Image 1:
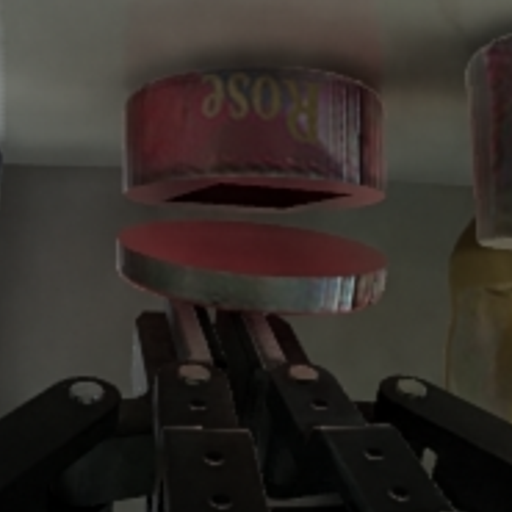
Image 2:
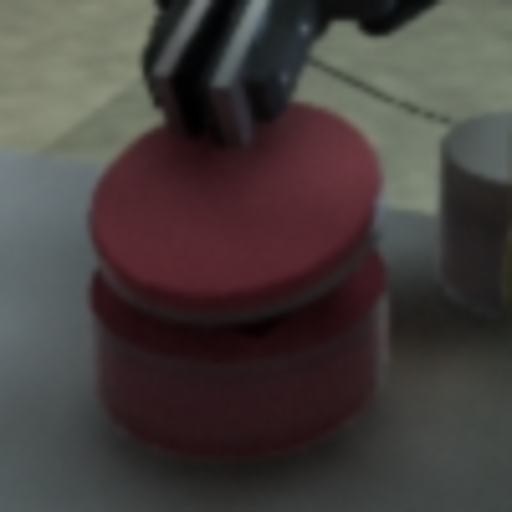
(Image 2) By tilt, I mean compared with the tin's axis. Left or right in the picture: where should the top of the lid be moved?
Right
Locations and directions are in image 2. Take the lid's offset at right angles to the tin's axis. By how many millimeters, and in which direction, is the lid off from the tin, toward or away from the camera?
6.5 mm away from the camera
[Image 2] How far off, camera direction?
6.5 mm too far from the camera.
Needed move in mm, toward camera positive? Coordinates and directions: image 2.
6.5 mm
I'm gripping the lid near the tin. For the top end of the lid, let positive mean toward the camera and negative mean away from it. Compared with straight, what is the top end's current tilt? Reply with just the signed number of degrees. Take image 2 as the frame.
14
